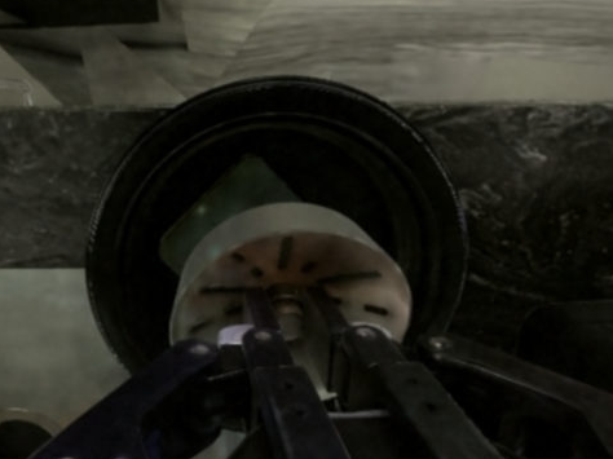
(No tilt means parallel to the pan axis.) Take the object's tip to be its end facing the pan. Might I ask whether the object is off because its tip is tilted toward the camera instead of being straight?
Yes
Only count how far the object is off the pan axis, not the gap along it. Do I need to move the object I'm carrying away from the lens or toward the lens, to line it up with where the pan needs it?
I need to move it away from the lens.
